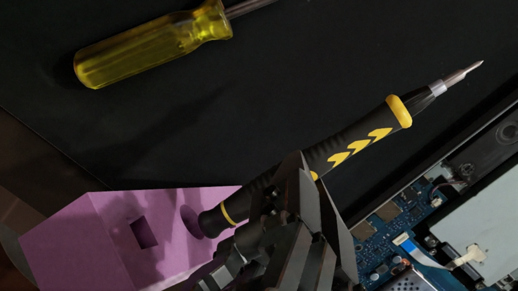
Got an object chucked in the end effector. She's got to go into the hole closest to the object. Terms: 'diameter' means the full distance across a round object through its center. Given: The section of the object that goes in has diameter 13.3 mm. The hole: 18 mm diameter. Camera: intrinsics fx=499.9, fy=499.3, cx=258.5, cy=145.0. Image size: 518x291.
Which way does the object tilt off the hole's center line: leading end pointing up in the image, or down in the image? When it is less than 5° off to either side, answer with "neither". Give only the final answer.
neither
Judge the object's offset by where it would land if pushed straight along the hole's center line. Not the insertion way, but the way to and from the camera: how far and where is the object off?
4.5 mm too close to the camera
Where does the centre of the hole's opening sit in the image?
(192, 221)
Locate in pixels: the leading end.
(203, 228)
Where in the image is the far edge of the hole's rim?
(199, 217)
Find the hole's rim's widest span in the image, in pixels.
40 px
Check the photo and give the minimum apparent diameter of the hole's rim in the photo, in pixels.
16 px
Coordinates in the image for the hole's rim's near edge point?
(185, 226)
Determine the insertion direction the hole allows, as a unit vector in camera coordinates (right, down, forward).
[-0.83, 0.52, 0.22]
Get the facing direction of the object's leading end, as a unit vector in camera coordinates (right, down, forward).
[-0.82, 0.52, 0.23]
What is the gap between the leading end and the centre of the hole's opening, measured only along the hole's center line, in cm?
0.50 cm
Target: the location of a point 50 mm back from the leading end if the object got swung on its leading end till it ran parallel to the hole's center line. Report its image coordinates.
(299, 170)
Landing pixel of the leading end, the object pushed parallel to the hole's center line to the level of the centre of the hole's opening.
(194, 233)
